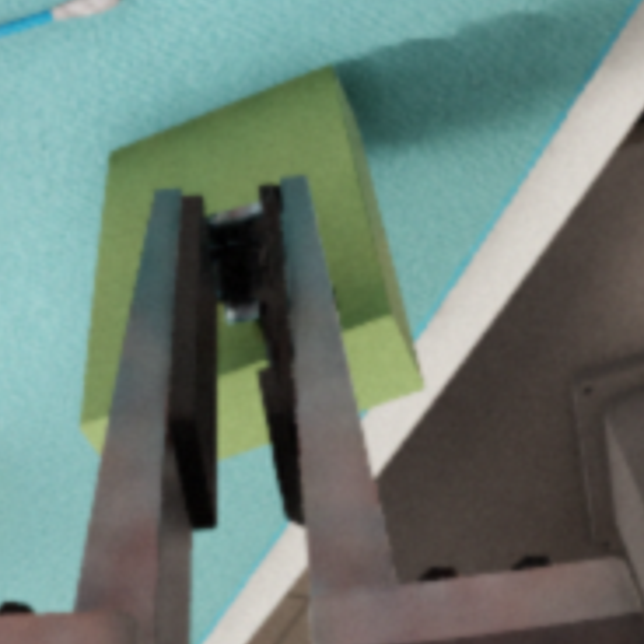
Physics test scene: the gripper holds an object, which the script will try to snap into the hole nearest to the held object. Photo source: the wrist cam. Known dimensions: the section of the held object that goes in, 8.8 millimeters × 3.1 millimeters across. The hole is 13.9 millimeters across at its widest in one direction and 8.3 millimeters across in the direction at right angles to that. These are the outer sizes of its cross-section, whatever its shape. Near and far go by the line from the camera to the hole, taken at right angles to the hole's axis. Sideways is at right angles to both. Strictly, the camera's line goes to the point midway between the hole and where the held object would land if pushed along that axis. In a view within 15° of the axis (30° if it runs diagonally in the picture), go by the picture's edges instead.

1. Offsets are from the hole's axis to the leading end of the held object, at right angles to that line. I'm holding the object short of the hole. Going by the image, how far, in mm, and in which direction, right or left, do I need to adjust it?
6 mm, right
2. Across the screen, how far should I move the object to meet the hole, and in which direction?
6 mm to the right
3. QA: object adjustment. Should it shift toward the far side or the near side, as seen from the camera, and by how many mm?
Far side, 2 mm
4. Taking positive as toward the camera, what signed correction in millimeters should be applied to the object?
-2 mm
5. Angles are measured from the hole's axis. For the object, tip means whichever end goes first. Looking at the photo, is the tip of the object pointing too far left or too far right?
It's pointing too far left.
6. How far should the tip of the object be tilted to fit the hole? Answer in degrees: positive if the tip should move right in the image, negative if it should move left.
+10°
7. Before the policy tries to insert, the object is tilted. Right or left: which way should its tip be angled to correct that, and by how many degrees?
Right, 10 degrees
